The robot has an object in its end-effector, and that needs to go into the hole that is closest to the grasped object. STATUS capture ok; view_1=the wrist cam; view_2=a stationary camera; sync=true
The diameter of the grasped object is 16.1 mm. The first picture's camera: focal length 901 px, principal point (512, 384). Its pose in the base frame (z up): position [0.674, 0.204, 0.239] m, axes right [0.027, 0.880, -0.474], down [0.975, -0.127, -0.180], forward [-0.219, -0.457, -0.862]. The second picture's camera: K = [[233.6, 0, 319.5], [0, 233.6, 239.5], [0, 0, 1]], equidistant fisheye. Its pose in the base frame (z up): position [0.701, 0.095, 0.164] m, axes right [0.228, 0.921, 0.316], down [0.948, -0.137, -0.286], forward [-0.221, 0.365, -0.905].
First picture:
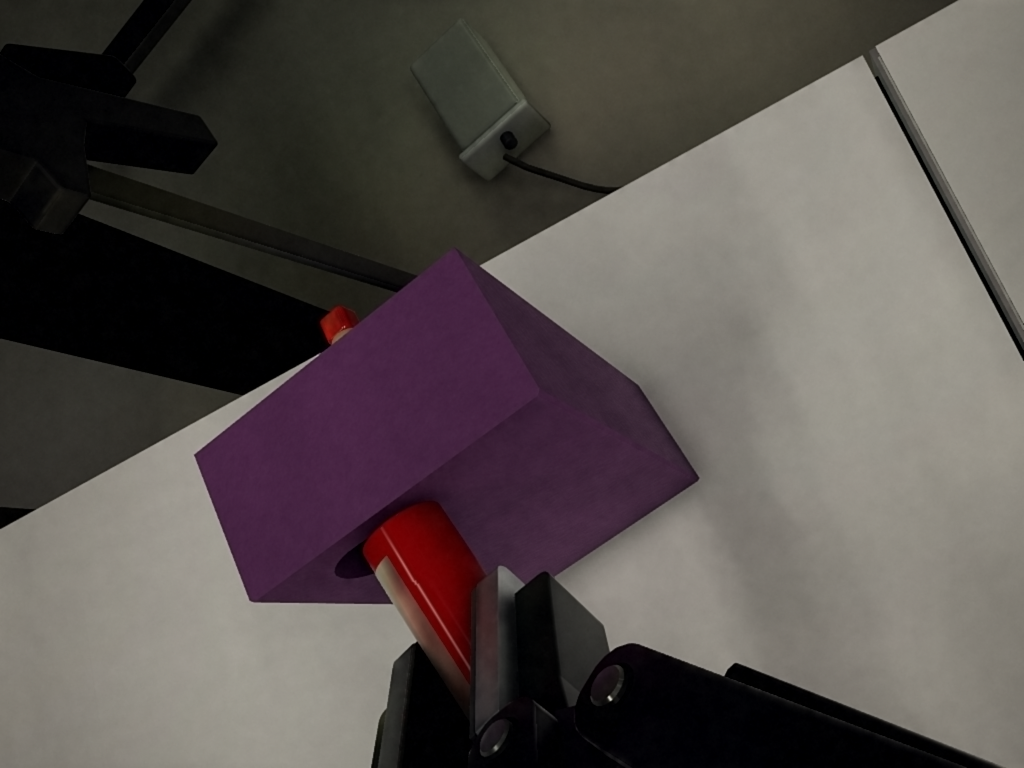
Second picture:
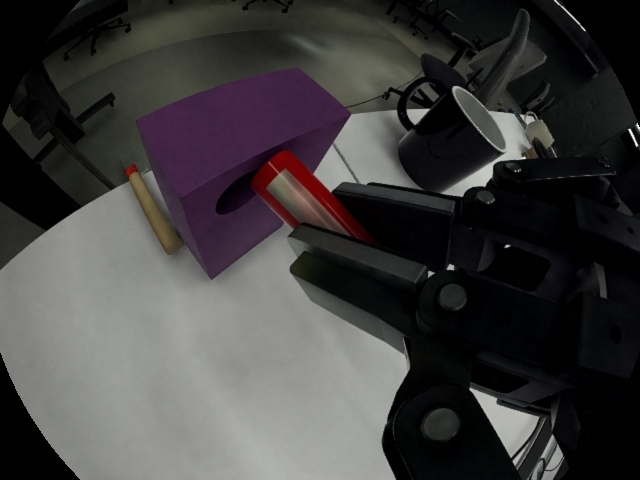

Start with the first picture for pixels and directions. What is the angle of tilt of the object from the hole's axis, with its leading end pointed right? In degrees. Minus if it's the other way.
-7
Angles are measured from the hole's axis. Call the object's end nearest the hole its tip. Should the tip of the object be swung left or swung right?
It should be swung right.
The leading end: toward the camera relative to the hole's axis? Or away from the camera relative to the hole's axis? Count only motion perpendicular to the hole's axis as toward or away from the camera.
Toward
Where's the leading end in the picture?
(401, 528)
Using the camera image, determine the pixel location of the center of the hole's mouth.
(386, 550)
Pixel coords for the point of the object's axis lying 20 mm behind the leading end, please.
(461, 620)
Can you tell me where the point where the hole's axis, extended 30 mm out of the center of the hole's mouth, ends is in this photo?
(454, 696)
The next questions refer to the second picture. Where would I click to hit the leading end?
(270, 169)
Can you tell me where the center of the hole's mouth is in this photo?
(242, 192)
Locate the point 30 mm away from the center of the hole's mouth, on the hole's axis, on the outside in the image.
(303, 265)
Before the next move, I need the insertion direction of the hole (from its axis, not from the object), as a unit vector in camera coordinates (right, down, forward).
[-0.65, -0.76, 0.01]
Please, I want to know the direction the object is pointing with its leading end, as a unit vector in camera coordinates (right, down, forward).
[-0.70, -0.71, -0.09]
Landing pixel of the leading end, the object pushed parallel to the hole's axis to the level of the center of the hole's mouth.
(267, 166)
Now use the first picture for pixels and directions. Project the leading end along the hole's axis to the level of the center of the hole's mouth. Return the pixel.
(398, 521)
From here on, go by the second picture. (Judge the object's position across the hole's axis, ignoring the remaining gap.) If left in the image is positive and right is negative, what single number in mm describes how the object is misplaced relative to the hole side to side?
-11.3 mm
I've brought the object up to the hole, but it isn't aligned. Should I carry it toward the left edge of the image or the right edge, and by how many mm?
The left edge, 11.3 mm
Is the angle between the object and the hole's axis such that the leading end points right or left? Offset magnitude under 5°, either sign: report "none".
none
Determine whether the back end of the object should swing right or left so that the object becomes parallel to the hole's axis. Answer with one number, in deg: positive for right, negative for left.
-4
